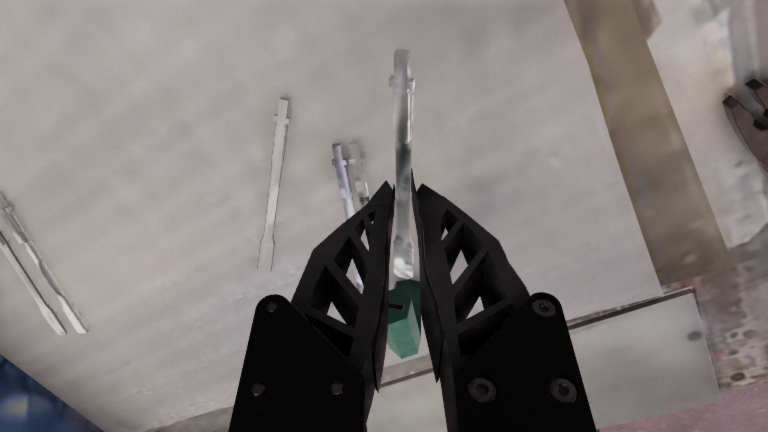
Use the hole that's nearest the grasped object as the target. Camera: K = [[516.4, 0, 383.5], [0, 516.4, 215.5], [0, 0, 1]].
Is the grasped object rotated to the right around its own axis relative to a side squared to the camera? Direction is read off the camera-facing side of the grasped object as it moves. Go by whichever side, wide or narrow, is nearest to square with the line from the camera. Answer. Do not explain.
No
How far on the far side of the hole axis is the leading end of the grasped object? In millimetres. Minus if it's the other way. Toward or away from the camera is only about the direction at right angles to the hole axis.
+6
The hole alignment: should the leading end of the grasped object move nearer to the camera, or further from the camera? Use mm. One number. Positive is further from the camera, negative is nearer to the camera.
-6
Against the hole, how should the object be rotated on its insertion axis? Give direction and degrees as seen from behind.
Anticlockwise 5°
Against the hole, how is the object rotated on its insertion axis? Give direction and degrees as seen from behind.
Clockwise 5°
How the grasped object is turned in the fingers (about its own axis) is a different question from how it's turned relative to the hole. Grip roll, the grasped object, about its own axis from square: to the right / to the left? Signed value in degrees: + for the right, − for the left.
-19
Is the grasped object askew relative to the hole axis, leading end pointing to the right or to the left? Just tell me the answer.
Left
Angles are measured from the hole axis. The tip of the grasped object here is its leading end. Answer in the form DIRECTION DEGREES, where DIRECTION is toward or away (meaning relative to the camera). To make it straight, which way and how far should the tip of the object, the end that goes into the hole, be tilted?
away 13
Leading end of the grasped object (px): (403, 277)
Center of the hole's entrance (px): (392, 305)
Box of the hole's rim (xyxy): [382, 302, 403, 309]
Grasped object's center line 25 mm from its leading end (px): (403, 233)
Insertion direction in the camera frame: [0.14, 0.51, 0.85]
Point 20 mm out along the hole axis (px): (385, 286)
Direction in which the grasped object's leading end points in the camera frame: [0.03, 0.71, 0.70]
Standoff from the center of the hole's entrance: 10 mm
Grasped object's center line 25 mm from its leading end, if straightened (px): (395, 248)
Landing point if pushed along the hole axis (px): (405, 286)
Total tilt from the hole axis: 16°
